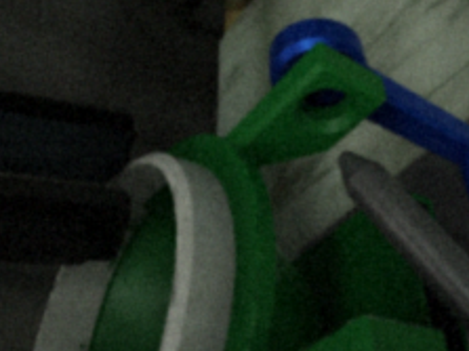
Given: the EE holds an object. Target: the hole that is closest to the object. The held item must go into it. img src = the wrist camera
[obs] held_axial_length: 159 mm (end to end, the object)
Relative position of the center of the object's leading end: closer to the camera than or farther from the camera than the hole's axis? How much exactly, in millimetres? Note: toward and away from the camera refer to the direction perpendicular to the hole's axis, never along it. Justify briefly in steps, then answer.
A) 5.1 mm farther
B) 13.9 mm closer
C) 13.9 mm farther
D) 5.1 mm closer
Leading end at (343, 155), hole at (327, 111)
Gap along the axis ≈ 12.1 mm
Pushed straight in, it lands at (337, 122)
Its miss has a component of 12.6 px farther from the camera
Scale that way ≈ 2.46 px/mm
Offset = 12.6 / 2.46 = 5.1 mm
Answer: A
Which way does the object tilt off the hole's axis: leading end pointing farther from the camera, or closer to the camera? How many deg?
5 degrees closer
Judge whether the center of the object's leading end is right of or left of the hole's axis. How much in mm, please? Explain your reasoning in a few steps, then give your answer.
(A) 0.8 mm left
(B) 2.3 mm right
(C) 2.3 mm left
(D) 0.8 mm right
Leading end at (343, 155), hole at (327, 111)
Gap along the axis ≈ 12.1 mm
Pushed straight in, it lands at (337, 122)
Its miss has a component of 8.5 px right
Scale that way ≈ 3.63 px/mm
Offset = 8.5 / 3.63 = 2.3 mm
Answer: B
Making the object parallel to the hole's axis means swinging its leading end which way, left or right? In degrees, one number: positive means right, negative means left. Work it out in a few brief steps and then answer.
Leading end at (343, 155)
30 mm back along its center line: (414, 234)
If it were straight, that would be at (359, 252)
The difference has a component of 58.2 px right
At about 4.08 px/mm, that's 58.2 / 4.08 = 14.3 mm
Its back end leans asin(14.3 / 30) = 28° that way, so its leading end points left
Answer: 28
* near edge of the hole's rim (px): (323, 90)
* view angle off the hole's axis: 47 degrees
